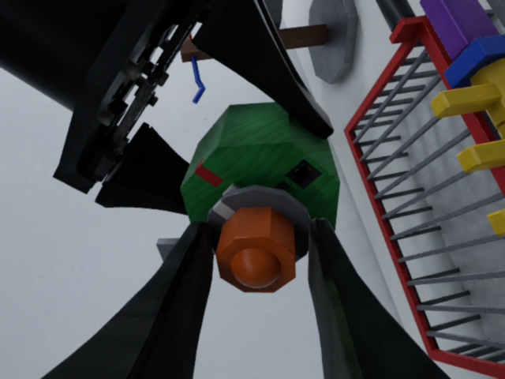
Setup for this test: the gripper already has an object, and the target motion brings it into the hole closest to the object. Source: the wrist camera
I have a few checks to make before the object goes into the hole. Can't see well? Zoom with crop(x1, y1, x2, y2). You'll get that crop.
crop(210, 130, 400, 320)
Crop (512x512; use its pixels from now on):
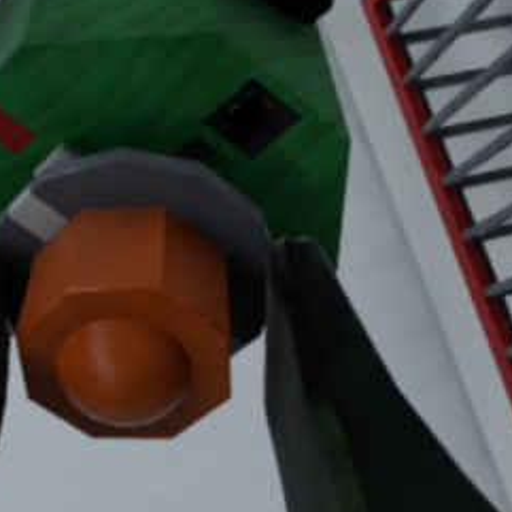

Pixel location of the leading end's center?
(137, 216)

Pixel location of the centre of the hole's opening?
(136, 217)

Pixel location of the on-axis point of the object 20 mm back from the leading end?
(130, 303)

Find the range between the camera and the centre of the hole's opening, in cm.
13.3 cm

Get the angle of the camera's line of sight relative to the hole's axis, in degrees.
41

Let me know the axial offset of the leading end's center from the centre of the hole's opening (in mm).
4

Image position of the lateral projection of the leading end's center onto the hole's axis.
(136, 231)

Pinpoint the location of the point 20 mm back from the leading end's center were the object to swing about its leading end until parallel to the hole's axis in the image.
(133, 313)

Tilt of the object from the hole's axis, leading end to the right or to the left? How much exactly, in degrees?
2 degrees right

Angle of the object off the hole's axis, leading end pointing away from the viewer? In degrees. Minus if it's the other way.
+5

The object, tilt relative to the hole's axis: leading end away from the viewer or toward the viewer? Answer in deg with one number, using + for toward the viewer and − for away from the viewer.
-5

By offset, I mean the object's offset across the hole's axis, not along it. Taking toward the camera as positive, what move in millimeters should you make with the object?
-3 mm

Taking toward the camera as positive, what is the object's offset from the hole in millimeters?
3 mm
